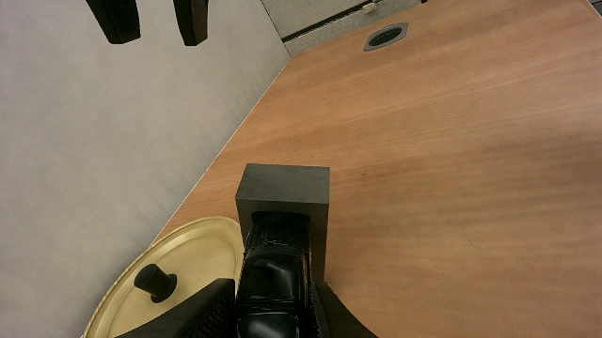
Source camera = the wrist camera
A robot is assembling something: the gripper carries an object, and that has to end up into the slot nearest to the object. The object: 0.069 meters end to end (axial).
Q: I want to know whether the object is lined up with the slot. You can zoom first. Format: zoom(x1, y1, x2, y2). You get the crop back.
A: zoom(200, 108, 430, 338)
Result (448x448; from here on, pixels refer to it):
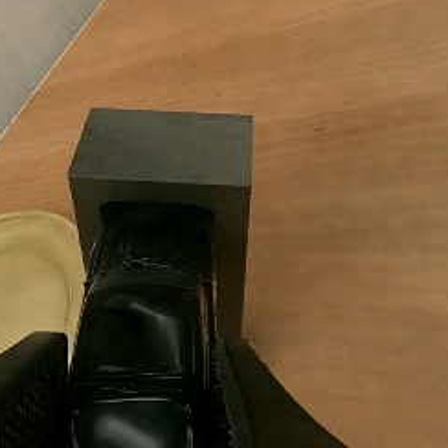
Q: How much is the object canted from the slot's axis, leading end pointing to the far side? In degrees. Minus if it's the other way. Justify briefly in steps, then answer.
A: If it were straight, the object would be seen about 49° from end-on
It's seen about 44° from end-on
Its rear end leans 49 - 44 = 5° to the near side, so its leading end points to the far side
=> +5
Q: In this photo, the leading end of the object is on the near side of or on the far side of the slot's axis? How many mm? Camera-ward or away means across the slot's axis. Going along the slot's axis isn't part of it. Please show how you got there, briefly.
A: Leading end at [155, 228], slot at [157, 220]
Gap along the axis ≈ 2.8 mm
Pushed straight in, it lands at [156, 219]
Its miss has a component of 1.1 px to the near side
Scale that way ≈ 2.74 px/mm
Offset = 1.1 / 2.74 = 0.4 mm
=> Near side, 0.4 mm
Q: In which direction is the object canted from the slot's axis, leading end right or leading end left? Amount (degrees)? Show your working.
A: Leading end at [155, 228]
50 mm back along its center line: [140, 423]
If it were straight, that would be at [117, 434]
The difference has a component of 20.4 px right
At about 5.57 px/mm, that's 20.4 / 5.57 = 3.7 mm
Its rear end leans asin(3.7 / 50) = 4° that way, so its leading end points left
=> Left, 4°
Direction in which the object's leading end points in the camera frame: [0.00, -0.56, 0.83]
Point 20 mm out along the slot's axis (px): [145, 287]
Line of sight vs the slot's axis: 48°
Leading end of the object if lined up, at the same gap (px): [155, 229]
